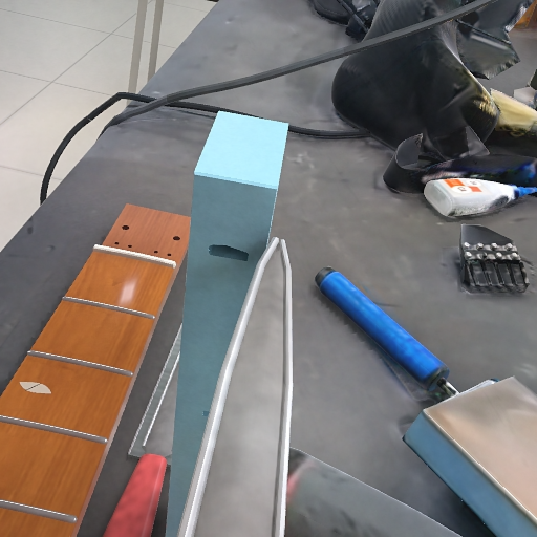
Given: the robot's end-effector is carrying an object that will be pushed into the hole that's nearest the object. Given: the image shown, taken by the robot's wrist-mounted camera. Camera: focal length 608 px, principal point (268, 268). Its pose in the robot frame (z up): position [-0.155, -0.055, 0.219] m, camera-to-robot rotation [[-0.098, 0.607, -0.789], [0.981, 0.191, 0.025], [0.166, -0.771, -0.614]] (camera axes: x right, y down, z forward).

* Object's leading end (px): (278, 240)
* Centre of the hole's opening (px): (228, 252)
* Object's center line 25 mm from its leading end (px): (267, 307)
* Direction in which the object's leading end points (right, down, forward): [0.08, -0.47, 0.88]
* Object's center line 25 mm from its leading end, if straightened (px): (265, 327)
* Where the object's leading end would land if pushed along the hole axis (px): (278, 238)
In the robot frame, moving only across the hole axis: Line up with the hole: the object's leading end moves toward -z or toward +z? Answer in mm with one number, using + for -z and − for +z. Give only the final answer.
5.7
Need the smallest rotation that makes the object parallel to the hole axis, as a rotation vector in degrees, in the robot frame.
[0, 10, 1]
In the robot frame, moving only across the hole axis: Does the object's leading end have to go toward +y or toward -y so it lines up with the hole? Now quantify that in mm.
9.3 mm -y
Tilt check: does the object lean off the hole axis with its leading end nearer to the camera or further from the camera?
Further
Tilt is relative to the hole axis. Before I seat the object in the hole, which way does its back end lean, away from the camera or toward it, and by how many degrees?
Toward the camera, by 10 degrees.
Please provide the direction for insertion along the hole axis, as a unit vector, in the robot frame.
[-1.00, 0.00, 0.00]
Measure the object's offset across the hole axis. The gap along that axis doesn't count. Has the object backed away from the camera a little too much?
No
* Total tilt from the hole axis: 10°
